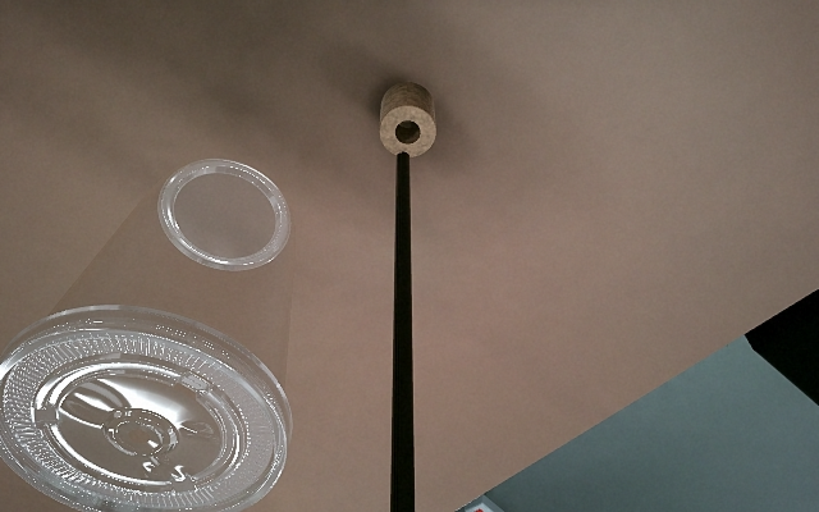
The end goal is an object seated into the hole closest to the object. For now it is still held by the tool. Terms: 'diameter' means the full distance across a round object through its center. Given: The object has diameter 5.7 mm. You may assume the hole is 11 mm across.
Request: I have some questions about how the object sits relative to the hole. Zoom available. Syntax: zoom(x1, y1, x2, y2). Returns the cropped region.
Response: zoom(330, 90, 460, 220)
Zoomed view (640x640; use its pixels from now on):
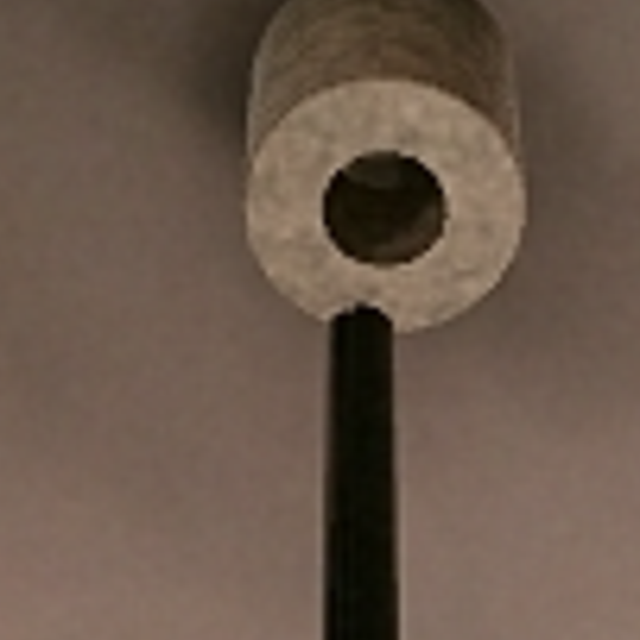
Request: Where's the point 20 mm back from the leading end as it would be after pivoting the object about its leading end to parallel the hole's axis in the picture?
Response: [359, 450]
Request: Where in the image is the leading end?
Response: [360, 333]
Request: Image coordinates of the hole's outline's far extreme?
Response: [384, 267]
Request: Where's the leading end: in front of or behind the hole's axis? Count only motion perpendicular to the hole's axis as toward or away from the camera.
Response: behind
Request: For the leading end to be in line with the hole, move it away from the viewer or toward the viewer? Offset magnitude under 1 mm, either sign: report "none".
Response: toward
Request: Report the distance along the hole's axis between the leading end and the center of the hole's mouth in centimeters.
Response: 1.53 cm
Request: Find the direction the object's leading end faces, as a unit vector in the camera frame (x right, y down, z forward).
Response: [-0.01, -0.61, 0.79]
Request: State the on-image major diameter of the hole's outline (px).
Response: 128 px
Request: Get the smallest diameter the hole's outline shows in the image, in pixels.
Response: 115 px
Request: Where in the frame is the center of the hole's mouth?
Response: [384, 210]
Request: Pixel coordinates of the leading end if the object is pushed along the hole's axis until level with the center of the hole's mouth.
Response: [360, 252]
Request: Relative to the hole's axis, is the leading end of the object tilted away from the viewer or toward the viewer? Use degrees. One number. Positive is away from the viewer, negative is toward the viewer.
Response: -2.2
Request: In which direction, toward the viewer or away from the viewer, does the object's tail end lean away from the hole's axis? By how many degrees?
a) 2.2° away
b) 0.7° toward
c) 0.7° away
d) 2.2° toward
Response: a
